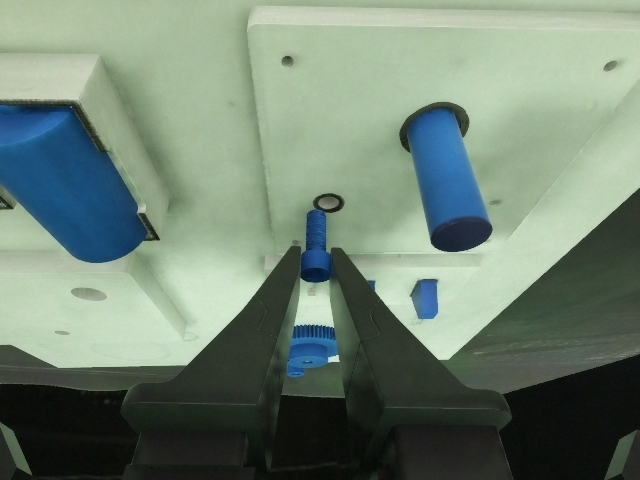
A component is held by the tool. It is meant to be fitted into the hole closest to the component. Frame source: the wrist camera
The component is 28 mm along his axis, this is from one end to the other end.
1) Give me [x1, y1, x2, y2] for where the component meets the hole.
[260, 170, 380, 290]
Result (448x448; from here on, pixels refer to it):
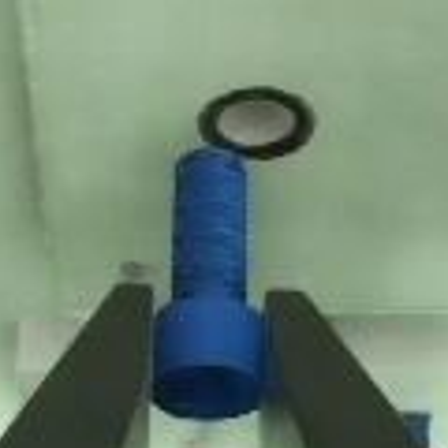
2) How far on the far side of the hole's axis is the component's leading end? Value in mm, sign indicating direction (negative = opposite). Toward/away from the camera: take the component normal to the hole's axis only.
+4
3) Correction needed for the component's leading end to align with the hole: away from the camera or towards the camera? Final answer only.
towards
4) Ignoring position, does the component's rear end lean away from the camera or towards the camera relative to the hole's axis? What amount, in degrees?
0 degrees
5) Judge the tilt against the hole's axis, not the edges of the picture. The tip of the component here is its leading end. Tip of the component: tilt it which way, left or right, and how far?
2° to the left
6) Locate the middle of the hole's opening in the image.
(256, 125)
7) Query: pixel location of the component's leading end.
(210, 169)
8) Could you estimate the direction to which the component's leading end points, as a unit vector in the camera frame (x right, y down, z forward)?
[0.01, -0.84, 0.55]
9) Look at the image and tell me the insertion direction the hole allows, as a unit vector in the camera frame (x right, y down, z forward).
[-0.03, -0.84, 0.54]
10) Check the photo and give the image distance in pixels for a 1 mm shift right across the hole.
9.2
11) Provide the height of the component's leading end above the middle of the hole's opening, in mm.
3 mm
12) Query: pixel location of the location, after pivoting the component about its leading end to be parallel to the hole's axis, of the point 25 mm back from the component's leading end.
(216, 370)
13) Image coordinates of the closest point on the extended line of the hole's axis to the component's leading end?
(257, 145)
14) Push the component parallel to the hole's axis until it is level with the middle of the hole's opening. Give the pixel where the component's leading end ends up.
(209, 149)
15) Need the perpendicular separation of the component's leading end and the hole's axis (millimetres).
6 mm
